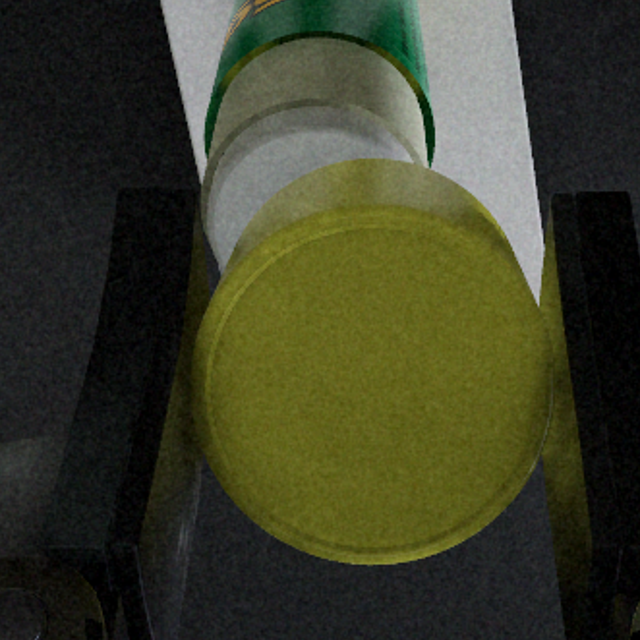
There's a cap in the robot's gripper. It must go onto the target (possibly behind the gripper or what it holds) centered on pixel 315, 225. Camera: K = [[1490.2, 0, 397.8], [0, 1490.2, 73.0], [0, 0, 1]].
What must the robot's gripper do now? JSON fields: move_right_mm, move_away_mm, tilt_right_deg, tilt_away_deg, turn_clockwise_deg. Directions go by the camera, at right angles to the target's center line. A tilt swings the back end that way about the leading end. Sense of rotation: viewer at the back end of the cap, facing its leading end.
{"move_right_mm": -6.3, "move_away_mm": 1.2, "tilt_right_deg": 1, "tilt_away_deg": 17, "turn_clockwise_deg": 0}
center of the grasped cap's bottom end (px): x=373, y=307
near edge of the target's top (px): x=316, y=123
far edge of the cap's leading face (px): x=370, y=455
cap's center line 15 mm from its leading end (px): x=373, y=345
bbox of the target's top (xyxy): [204, 123, 425, 322]
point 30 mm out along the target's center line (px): x=307, y=367
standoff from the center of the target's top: 21 mm
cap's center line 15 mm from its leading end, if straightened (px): x=375, y=390
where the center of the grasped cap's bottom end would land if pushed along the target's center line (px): x=371, y=216
